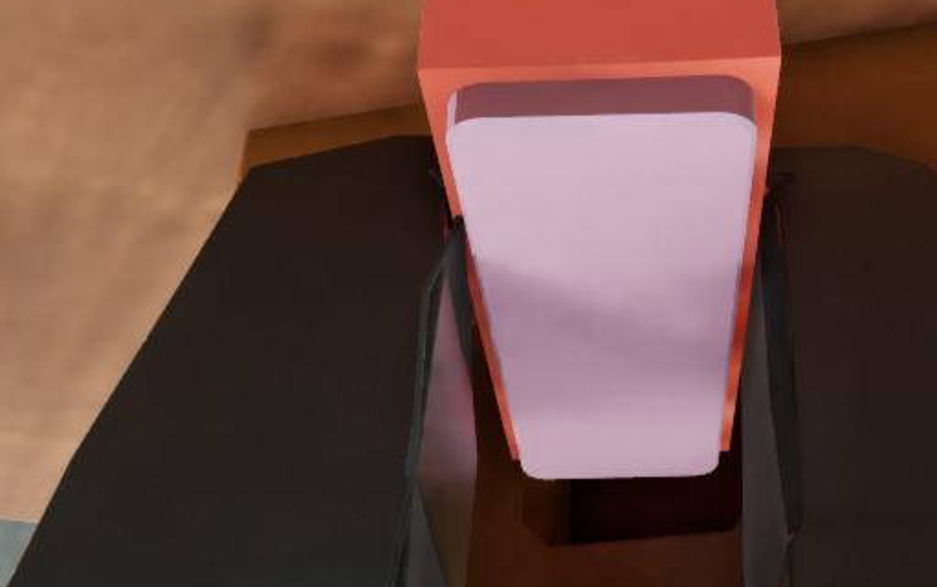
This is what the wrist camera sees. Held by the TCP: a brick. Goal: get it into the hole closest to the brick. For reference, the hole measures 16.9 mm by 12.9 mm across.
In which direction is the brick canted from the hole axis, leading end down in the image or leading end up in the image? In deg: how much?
Down, 1°
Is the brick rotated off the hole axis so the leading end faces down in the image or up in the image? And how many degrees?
Down, 1°
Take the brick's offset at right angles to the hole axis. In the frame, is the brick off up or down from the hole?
up
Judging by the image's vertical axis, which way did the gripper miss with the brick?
Up
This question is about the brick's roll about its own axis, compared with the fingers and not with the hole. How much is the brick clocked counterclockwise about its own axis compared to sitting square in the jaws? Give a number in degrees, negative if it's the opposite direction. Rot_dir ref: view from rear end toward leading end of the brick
1
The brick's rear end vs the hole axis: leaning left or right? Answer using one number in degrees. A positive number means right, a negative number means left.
13
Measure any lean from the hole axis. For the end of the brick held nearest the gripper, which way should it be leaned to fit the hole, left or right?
left
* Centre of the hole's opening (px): (632, 448)
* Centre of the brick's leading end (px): (619, 404)
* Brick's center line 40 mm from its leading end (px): (603, 95)
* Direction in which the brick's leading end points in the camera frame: [0.01, 0.62, 0.79]
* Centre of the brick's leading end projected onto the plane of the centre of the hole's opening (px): (630, 418)
